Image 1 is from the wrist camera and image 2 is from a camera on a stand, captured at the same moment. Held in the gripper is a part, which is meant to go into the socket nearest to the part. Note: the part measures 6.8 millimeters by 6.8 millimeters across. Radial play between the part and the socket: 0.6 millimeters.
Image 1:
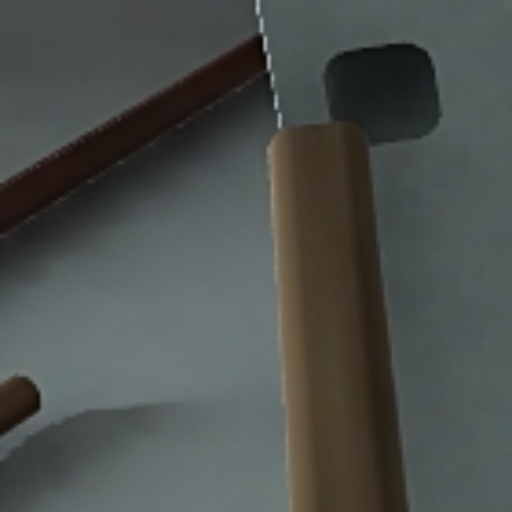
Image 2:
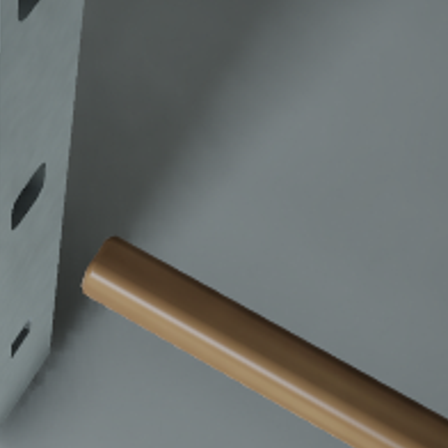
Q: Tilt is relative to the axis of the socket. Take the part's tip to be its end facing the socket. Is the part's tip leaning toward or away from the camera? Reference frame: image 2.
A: It's leaning toward the camera.

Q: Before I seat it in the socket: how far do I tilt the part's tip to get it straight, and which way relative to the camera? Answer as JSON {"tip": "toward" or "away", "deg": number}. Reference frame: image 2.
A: {"tip": "away", "deg": 4.2}

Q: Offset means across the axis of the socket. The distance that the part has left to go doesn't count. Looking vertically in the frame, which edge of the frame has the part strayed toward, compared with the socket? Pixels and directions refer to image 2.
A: The bottom edge

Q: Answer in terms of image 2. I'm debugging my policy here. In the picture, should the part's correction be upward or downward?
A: Upward

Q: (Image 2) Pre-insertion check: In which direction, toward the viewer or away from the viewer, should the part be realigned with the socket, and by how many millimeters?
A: Away from the viewer, 4 mm

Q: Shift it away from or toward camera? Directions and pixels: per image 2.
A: Away
